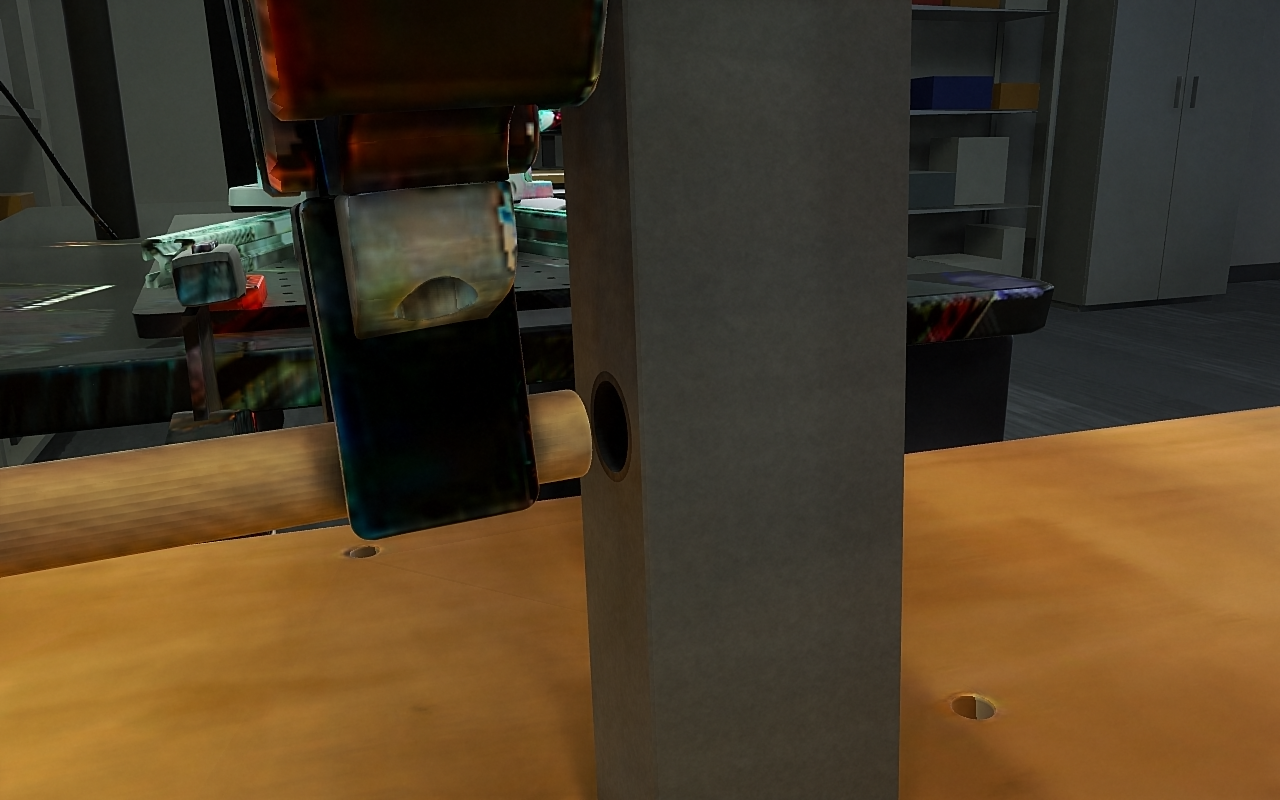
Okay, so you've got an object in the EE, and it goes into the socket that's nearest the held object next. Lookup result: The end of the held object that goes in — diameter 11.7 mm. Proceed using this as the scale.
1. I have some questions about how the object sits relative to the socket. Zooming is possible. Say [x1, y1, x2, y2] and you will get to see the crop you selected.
[510, 320, 720, 530]
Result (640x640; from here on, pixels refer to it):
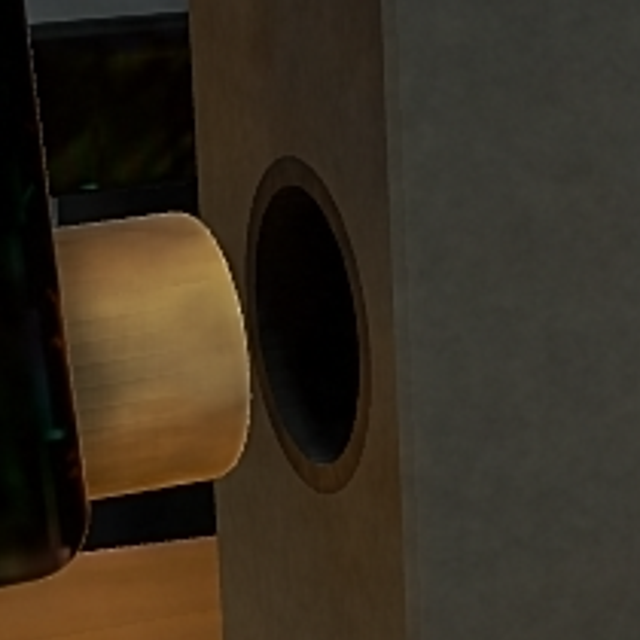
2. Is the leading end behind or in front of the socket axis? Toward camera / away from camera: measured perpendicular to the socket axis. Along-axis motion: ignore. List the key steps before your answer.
Leading end at (210, 342), socket at (305, 325)
Gap along the axis ≈ 6.8 mm
Pushed straight in, it lands at (355, 322)
Its miss has a component of 50.2 px toward the viewer
Scale that way ≈ 7.95 px/mm
Offset = 50.2 / 7.95 = 6.3 mm
=> in front
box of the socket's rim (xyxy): [254, 184, 359, 465]
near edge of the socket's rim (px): (356, 318)
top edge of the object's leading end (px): (190, 209)
